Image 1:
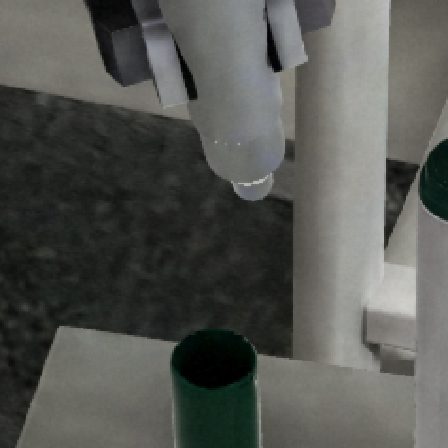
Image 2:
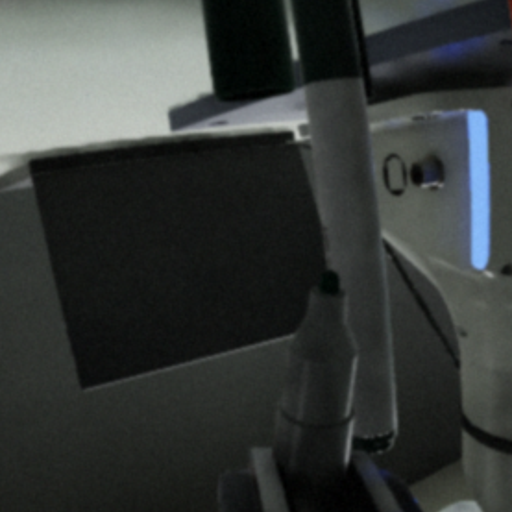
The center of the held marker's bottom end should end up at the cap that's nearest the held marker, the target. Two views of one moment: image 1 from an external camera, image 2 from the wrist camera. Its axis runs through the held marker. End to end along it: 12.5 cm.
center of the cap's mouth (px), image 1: [213, 359]
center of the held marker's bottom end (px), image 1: [256, 195]
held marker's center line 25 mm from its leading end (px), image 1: [239, 120]
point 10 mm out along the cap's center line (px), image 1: [213, 320]
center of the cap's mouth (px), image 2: [255, 94]
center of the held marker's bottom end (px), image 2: [330, 271]
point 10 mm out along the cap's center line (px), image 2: [263, 144]
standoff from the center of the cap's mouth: 35.6 mm
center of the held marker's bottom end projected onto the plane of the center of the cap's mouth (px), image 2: [305, 85]
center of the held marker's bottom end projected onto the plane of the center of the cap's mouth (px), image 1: [256, 335]

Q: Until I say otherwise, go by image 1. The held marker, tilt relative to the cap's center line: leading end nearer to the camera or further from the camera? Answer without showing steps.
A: further

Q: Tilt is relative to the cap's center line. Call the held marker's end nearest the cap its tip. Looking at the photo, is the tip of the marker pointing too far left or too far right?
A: It's pointing too far right.

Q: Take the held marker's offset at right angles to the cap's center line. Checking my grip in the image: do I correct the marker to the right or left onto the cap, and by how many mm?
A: Left, 7.9 mm

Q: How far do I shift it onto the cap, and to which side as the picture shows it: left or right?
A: 7.9 mm to the left

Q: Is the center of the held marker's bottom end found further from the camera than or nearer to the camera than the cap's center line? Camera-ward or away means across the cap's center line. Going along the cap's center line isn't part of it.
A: further

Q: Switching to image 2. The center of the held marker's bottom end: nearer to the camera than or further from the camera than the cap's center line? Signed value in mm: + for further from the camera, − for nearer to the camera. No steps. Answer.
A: -2.8
